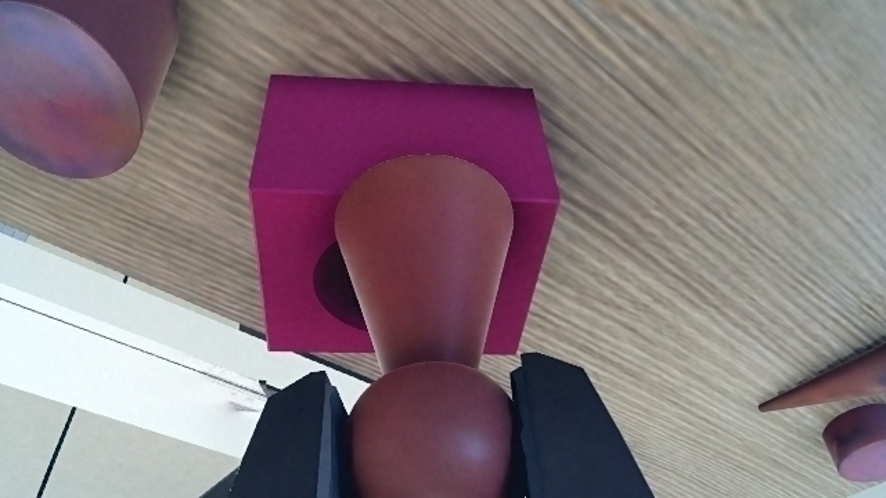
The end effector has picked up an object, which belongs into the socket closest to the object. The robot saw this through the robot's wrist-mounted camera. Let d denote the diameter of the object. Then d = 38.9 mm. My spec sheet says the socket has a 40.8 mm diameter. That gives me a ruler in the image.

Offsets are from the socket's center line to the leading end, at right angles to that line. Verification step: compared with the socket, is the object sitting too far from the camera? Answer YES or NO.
NO
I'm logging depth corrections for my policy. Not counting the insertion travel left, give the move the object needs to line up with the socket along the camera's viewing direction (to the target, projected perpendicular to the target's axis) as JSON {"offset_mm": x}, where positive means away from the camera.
{"offset_mm": 22.2}
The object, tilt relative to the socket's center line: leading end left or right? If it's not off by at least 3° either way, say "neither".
neither
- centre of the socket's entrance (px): [397, 283]
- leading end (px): [424, 222]
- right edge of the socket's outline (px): [481, 280]
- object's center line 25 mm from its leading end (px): [429, 309]
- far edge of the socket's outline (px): [400, 334]
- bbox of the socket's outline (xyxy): [313, 222, 481, 334]
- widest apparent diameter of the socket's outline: 168 px
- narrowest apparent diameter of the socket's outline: 112 px
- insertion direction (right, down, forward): [-0.06, -0.71, 0.70]
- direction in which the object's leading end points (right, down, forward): [-0.05, -0.71, 0.71]
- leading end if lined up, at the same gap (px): [397, 290]
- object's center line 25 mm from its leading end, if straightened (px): [429, 310]
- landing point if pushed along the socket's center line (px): [424, 215]
